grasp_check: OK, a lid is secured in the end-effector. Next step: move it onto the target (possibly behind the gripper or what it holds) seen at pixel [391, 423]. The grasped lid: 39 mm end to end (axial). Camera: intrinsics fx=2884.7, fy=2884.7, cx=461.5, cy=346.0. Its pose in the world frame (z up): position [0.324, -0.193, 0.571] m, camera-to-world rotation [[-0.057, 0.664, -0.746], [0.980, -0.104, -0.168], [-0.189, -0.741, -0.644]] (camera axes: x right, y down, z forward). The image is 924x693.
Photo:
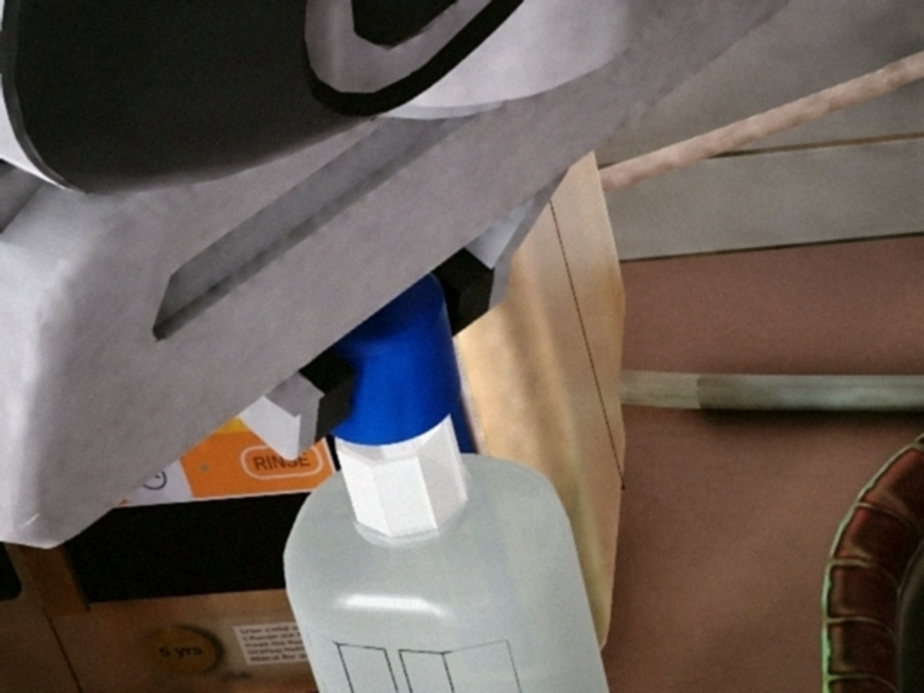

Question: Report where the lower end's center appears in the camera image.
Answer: (387, 396)
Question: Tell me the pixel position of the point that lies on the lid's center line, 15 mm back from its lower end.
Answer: (374, 338)
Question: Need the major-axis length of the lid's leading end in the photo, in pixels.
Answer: 150 px
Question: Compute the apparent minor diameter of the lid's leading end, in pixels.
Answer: 97 px
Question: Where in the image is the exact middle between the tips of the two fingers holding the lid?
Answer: (369, 363)
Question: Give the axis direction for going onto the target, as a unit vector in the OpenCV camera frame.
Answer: [0.19, 0.74, 0.64]
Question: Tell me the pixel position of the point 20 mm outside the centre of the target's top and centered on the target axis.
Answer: (369, 346)
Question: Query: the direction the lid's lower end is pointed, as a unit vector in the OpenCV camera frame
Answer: [0.15, 0.75, 0.64]
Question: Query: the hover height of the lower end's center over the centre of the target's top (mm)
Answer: 3 mm
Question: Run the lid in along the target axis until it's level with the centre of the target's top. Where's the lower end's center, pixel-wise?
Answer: (391, 409)
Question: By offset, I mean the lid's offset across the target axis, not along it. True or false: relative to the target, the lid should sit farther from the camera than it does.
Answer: False
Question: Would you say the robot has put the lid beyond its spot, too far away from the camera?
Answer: Yes
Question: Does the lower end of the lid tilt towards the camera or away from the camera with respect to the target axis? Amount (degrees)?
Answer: 0°
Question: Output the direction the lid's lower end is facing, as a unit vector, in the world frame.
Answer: [0.01, -0.04, -1.00]
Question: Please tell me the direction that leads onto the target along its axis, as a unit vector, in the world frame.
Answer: [0.00, 0.00, -1.00]
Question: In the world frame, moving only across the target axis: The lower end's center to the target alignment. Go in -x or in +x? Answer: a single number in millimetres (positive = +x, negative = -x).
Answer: 4
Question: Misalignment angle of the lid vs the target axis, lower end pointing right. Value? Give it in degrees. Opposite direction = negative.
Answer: -2
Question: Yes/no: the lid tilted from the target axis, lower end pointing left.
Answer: yes
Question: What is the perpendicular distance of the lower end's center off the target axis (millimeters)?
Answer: 4 mm
